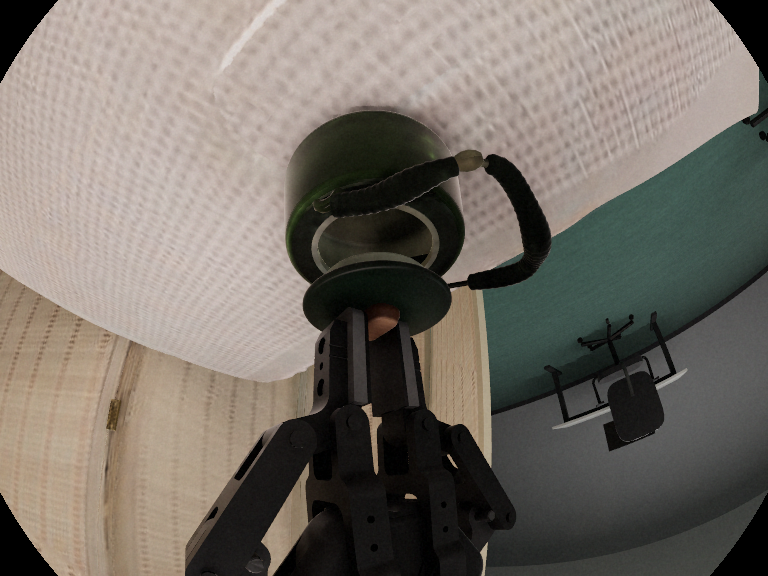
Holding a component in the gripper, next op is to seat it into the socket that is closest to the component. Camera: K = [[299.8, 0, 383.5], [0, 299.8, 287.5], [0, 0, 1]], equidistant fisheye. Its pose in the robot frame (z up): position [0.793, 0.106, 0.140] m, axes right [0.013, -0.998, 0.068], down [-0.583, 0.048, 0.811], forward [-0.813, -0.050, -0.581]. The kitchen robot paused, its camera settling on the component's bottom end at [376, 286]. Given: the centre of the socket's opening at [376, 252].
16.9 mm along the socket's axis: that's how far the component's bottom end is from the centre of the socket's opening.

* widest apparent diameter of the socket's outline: 116 px
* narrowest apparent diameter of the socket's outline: 79 px
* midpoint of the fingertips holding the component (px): [367, 339]
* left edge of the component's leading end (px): [322, 289]
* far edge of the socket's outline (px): [378, 287]
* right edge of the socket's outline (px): [433, 249]
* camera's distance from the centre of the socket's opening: 13.9 cm
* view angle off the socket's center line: 48 deg
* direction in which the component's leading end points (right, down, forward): [-0.06, -0.83, 0.56]
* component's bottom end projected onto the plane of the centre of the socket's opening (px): [374, 257]
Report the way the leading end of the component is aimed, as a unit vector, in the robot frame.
[0.03, 0.00, -1.00]
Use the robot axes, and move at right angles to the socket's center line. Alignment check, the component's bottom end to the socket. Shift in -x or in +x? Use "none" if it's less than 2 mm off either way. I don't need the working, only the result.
+x
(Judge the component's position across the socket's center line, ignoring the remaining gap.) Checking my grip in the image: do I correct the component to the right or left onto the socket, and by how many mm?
Right, 1.0 mm
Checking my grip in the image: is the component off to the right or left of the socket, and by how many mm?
Left, 1.0 mm
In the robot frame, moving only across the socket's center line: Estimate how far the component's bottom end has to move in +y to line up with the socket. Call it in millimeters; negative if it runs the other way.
-0.9
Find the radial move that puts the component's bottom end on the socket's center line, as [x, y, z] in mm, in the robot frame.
[2.9, -0.9, 0.0]
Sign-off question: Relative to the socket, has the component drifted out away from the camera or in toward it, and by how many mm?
Out away from the camera, 2.9 mm
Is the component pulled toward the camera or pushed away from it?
pushed
